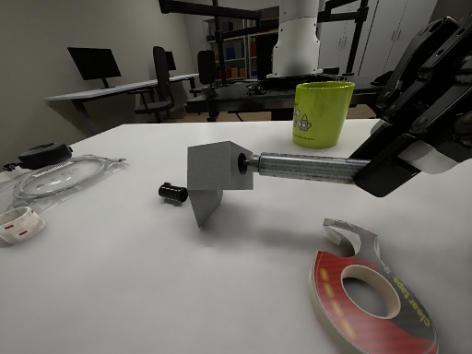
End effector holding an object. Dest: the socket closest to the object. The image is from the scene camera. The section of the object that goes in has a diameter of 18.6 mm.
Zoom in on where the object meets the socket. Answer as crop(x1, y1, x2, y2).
crop(200, 90, 320, 210)
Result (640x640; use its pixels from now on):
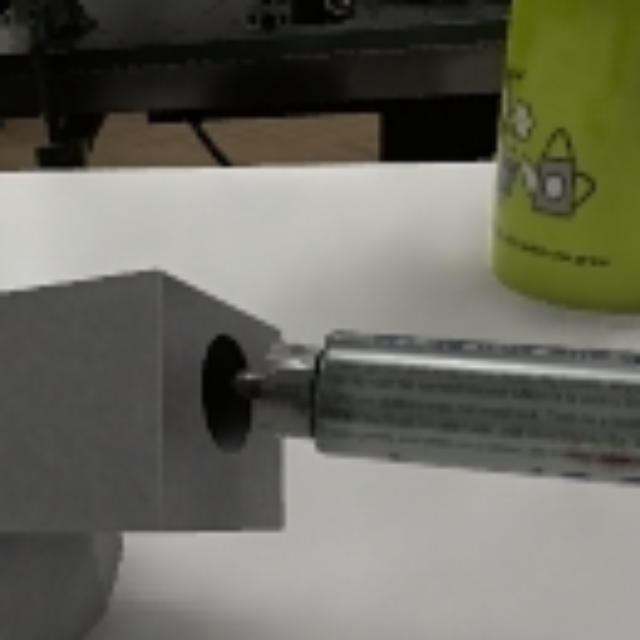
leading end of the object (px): [233, 383]
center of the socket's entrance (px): [228, 394]
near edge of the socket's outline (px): [201, 397]
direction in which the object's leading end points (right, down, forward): [-0.97, -0.10, 0.22]
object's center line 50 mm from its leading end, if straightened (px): [590, 354]
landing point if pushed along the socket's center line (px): [214, 384]
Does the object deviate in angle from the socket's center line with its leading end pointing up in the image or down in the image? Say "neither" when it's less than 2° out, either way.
up
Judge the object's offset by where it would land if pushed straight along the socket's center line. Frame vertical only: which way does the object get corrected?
Toward the bottom
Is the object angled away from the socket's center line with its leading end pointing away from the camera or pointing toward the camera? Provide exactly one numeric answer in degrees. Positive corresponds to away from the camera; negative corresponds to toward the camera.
-14
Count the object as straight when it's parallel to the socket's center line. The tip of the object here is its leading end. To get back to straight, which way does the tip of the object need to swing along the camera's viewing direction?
Away from the camera
